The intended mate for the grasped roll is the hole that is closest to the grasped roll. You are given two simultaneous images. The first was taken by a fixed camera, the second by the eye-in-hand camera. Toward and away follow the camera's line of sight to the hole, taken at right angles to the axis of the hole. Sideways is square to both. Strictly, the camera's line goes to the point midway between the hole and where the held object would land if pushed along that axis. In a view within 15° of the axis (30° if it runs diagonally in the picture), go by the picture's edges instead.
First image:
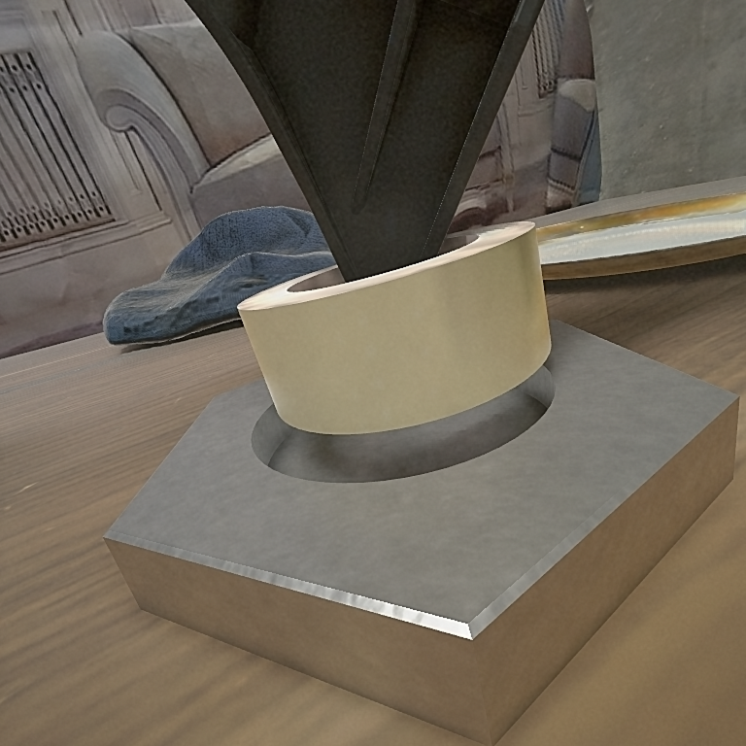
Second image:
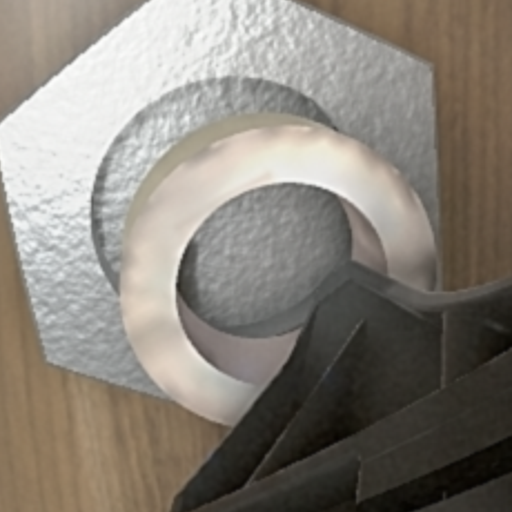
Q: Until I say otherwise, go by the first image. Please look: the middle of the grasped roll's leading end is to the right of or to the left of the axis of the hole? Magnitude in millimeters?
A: Right, 4.0 mm
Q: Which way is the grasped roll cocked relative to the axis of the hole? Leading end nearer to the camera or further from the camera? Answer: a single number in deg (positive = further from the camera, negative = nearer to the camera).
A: 1
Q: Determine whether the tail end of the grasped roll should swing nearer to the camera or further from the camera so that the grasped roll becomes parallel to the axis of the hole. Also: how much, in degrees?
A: Further, 1 degree
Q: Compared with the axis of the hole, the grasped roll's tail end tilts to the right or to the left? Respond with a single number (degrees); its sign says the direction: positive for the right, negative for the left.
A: -3
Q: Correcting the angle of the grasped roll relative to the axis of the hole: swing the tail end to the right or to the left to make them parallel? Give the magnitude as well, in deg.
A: Right, 3 degrees
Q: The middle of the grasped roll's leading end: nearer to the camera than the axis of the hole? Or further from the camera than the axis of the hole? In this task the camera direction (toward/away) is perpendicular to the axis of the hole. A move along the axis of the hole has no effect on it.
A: Further
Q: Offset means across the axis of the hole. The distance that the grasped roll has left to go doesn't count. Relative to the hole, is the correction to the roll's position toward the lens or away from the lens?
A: Toward the lens
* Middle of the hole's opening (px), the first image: (396, 394)
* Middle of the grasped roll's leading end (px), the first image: (406, 363)
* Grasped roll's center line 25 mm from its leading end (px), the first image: (381, 267)
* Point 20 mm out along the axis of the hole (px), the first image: (379, 314)
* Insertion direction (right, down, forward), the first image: [0.21, 0.92, 0.32]
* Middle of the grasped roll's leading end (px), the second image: (263, 253)
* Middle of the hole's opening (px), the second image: (232, 218)
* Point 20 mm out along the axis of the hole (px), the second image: (243, 246)
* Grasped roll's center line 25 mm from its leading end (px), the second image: (283, 287)
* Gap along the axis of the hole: 4.1 mm
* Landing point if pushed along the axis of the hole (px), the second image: (260, 247)
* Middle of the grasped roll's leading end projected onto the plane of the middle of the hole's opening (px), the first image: (409, 377)
